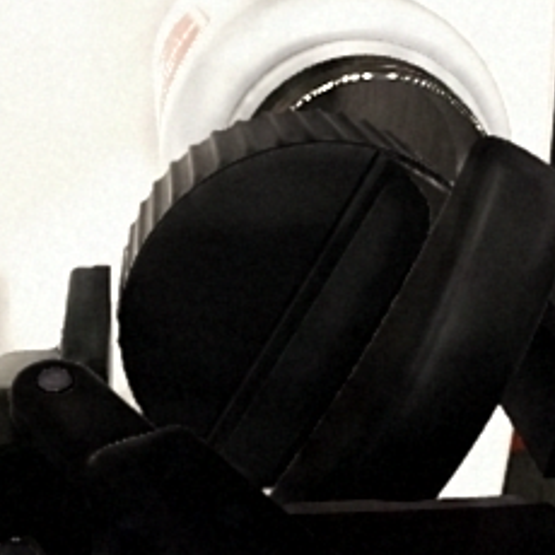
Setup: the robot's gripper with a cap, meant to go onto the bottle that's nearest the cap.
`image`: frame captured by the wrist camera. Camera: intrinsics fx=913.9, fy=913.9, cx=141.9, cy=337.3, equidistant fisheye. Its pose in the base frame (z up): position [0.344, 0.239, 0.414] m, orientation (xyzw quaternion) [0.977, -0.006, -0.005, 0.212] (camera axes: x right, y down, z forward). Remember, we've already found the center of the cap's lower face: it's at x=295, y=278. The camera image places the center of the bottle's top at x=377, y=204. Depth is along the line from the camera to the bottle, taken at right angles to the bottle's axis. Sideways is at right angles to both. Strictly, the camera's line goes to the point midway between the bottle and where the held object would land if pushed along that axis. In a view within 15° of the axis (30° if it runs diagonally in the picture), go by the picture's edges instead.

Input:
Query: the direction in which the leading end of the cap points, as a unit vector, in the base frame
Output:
[-0.02, 0.07, -1.00]

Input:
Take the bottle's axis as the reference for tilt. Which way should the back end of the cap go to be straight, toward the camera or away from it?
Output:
Toward the camera, by 4°.

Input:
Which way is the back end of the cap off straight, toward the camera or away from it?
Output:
Away from the camera, by 4°.

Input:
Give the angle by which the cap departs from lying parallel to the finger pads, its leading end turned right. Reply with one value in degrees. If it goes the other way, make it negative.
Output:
0

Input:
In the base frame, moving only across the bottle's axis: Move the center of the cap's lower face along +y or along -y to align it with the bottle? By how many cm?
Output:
0.96 cm +y

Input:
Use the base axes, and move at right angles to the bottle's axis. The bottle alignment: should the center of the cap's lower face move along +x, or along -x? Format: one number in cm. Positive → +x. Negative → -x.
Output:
2.01

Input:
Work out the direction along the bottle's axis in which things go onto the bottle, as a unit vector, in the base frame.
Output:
[0.00, 0.00, -1.00]
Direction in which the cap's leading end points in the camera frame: [-0.02, -0.48, 0.88]
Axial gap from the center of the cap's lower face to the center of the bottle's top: 1.87 cm
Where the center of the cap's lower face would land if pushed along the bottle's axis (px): x=282, y=247
